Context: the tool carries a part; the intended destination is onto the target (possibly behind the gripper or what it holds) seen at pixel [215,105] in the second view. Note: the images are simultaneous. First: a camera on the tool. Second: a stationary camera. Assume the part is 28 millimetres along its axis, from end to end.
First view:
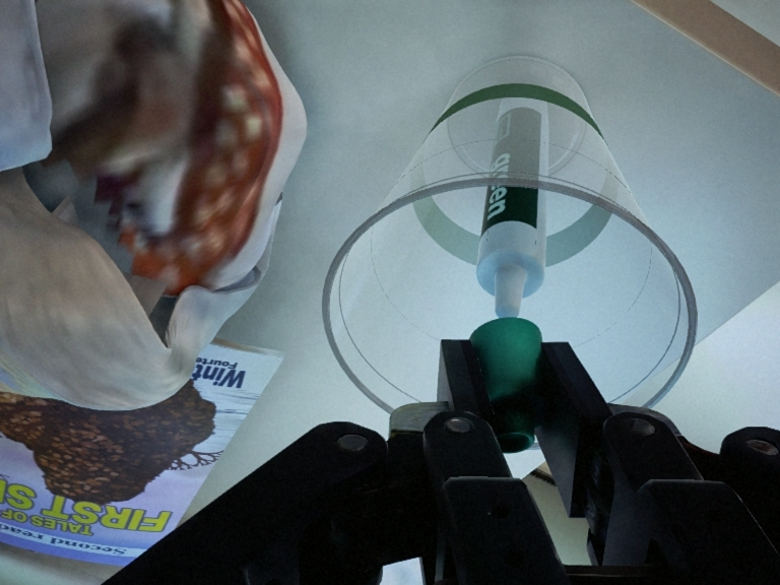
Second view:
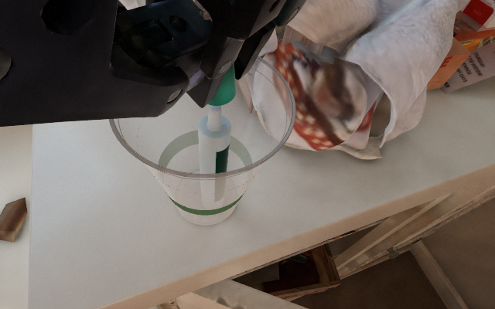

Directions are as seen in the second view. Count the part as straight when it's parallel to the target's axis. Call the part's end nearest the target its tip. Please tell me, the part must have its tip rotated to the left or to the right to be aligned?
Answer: To the left.
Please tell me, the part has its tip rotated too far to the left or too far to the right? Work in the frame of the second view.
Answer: Too far to the right.
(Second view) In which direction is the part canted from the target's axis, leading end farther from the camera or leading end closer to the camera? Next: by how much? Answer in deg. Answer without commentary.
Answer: 1.5 degrees closer
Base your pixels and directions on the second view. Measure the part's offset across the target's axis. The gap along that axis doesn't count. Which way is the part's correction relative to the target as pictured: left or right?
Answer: Left
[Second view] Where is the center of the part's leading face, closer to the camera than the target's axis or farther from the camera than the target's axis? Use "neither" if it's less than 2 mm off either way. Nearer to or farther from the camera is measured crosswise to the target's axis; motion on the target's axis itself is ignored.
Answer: neither
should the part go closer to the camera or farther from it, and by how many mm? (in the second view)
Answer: farther from the camera, 0.7 mm
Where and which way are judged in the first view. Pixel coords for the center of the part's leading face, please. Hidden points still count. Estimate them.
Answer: (503, 337)
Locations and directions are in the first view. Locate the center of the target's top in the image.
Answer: (507, 315)
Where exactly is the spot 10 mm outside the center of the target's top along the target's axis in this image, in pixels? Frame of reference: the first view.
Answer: (505, 344)
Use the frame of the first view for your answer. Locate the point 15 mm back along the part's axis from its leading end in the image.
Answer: (507, 392)
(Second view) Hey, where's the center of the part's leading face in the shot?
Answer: (218, 92)
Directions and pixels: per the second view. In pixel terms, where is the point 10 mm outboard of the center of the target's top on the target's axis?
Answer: (215, 90)
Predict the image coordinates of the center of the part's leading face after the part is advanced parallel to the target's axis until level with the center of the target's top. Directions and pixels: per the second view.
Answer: (218, 106)
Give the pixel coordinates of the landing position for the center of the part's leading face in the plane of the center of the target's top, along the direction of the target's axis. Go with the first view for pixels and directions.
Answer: (505, 311)
